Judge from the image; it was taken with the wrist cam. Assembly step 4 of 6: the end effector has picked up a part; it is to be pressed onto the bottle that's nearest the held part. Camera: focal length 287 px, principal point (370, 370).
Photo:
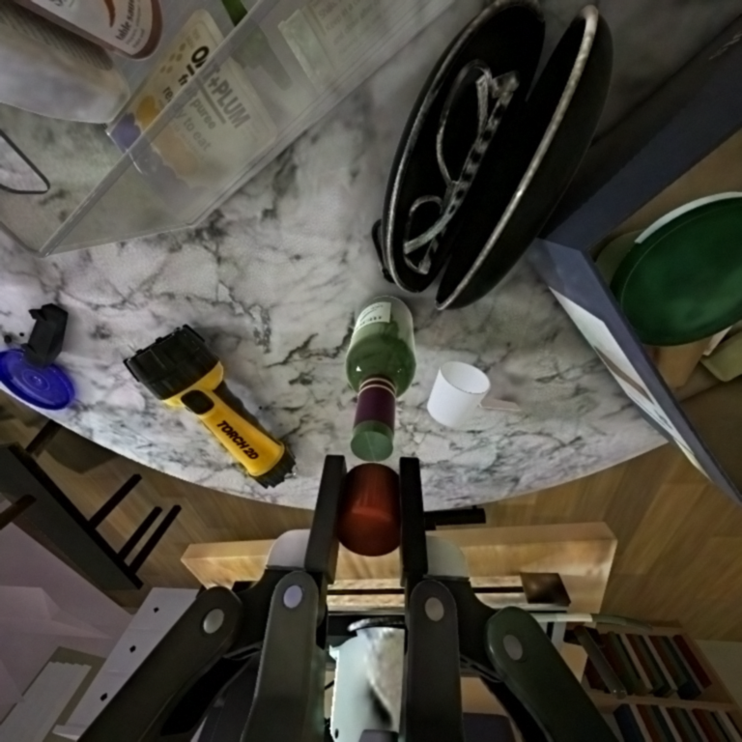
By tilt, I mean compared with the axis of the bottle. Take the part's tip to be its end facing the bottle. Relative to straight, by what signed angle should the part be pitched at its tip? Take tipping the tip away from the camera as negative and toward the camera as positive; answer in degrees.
+8°

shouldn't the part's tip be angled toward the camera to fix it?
yes

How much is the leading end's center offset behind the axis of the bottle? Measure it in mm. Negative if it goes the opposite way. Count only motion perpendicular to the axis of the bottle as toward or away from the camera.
-2.1

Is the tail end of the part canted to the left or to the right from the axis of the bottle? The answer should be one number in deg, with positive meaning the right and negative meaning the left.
1
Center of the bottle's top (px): (371, 447)
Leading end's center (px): (373, 485)
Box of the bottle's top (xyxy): [350, 431, 393, 462]
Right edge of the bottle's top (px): (393, 449)
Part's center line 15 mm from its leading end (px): (370, 517)
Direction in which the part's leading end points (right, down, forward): [0.06, -0.38, 0.92]

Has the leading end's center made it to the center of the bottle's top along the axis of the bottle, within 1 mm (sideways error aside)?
No
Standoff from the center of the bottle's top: 22.6 mm
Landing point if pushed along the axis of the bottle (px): (376, 444)
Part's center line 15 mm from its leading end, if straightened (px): (369, 521)
